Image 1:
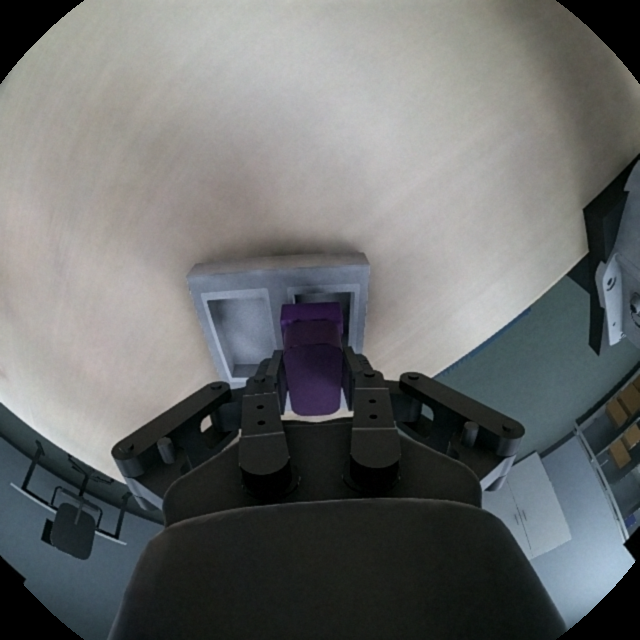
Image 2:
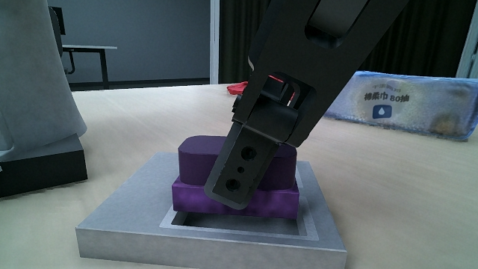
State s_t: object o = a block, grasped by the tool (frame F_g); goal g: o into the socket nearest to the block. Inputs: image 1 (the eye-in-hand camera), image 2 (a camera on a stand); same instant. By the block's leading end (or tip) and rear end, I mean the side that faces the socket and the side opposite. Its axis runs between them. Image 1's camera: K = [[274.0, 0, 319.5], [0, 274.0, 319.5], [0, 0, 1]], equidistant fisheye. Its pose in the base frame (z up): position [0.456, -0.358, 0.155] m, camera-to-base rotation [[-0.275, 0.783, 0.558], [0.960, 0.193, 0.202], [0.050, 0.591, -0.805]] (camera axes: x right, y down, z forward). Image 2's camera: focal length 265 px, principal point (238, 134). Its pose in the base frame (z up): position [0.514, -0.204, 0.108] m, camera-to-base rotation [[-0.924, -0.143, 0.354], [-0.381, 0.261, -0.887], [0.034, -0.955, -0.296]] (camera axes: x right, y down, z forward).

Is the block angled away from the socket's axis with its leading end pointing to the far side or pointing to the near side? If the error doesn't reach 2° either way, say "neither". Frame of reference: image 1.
neither

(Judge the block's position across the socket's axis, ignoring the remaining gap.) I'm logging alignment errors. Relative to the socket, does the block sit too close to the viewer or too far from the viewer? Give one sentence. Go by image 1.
It sits too far from the viewer.

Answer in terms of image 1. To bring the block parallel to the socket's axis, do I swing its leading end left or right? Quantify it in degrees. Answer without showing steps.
0°
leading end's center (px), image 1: (312, 345)
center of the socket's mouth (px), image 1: (324, 339)
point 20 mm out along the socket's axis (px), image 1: (326, 362)
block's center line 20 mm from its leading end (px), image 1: (313, 369)
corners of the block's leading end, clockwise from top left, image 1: (281, 303), (340, 300), (336, 377), (291, 379)
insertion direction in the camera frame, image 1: [-0.05, -0.59, 0.80]
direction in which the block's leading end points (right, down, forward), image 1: [-0.06, -0.61, 0.79]
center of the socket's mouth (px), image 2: (240, 210)
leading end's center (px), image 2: (237, 199)
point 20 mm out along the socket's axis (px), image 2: (242, 175)
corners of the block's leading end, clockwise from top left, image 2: (189, 182), (291, 188), (297, 220), (172, 211)
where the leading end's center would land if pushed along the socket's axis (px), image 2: (236, 202)
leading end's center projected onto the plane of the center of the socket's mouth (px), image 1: (312, 343)

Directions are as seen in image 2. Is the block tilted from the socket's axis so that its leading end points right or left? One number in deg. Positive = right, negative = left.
1

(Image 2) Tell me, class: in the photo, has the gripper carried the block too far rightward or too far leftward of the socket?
It has carried it too far leftward.

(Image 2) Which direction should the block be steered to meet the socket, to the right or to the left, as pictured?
It should be steered to the right.
